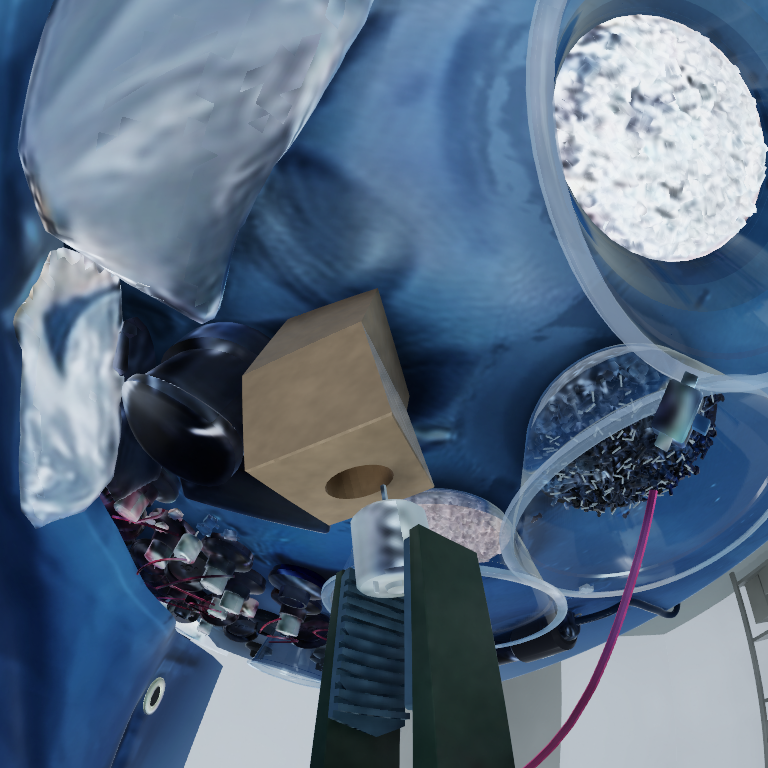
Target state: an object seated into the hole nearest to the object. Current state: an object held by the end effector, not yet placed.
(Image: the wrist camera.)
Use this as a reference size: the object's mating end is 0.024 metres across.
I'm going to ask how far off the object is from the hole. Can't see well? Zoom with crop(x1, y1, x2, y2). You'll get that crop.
crop(240, 420, 520, 700)
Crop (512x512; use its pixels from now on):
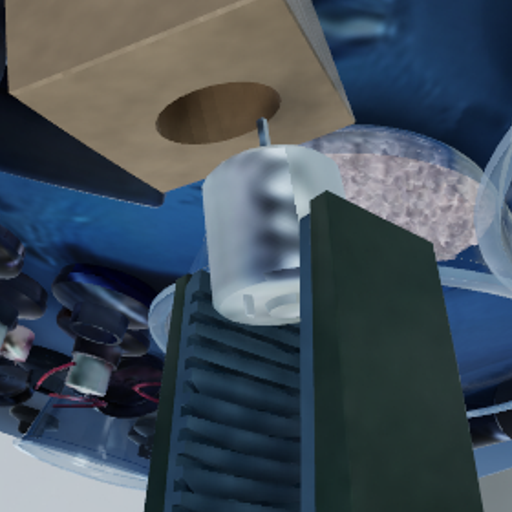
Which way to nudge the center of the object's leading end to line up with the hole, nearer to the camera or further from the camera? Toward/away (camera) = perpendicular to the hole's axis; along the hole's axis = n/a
further
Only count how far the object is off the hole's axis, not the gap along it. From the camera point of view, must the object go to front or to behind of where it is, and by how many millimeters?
To behind, 7.0 mm
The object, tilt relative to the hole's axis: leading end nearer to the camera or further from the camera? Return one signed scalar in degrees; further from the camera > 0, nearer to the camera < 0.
10
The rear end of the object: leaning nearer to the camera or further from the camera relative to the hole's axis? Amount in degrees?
10° nearer
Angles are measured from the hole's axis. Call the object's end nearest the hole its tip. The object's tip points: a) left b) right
b
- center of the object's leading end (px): [261, 120]
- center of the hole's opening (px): [218, 115]
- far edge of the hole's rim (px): [227, 140]
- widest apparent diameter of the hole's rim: 128 px
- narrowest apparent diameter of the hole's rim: 57 px
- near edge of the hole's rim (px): [209, 85]
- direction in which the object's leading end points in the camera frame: [-0.13, -0.63, 0.77]
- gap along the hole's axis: 6.7 mm
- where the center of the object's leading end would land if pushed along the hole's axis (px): [252, 89]
